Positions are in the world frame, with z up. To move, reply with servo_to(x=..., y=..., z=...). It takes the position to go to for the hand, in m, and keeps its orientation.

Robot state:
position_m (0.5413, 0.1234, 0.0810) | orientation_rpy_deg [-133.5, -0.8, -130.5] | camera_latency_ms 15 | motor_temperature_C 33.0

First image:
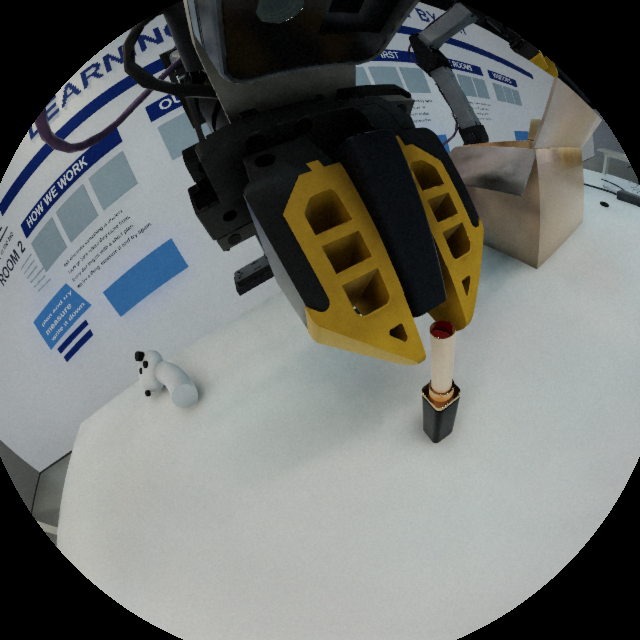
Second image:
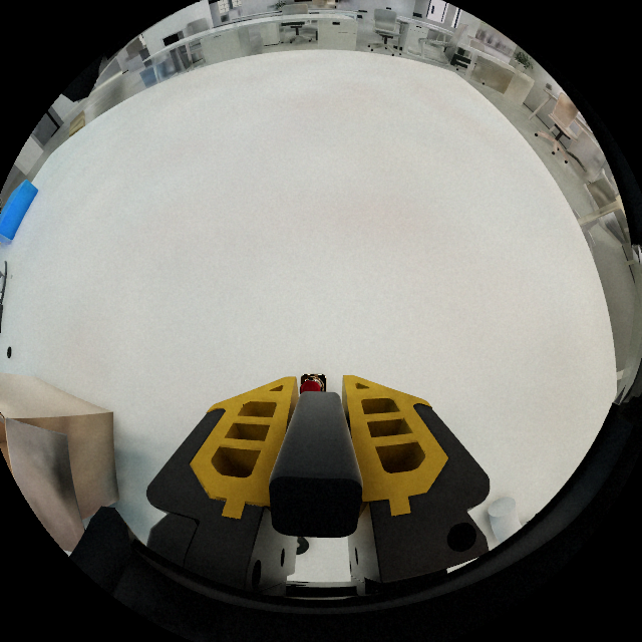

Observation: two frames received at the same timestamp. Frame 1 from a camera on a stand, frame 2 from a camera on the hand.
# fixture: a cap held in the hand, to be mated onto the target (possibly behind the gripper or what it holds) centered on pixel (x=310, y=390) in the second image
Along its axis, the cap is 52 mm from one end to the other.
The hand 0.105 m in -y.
servo_to(x=0.5413, y=0.0184, z=0.0810)

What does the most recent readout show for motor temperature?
33.0 C
